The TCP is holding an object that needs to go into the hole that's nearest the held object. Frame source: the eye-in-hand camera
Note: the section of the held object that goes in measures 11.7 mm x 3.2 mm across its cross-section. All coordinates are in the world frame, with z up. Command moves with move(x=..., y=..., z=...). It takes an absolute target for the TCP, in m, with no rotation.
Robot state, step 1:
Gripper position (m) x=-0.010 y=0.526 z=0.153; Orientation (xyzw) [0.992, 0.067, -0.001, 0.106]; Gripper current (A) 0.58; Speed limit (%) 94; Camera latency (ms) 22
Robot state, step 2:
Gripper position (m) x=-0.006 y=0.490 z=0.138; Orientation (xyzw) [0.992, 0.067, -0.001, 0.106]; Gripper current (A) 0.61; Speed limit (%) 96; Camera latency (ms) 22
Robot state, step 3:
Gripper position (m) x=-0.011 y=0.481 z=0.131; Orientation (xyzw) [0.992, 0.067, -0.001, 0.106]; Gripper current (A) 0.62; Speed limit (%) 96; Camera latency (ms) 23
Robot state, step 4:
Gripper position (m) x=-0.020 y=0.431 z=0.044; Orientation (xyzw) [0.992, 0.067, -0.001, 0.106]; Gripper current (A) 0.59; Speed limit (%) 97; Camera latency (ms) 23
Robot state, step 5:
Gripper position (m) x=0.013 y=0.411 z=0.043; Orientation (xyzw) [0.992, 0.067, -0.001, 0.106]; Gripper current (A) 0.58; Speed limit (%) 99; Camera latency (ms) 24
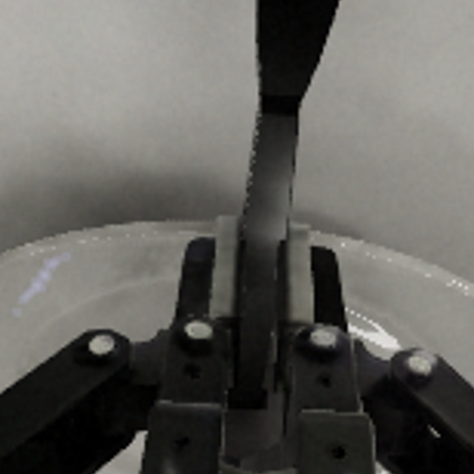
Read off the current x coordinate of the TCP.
0.013
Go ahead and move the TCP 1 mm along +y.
move(x=0.013, y=0.412, z=0.043)
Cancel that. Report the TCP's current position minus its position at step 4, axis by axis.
x=0.033 y=-0.020 z=-0.001
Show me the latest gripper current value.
0.58 A
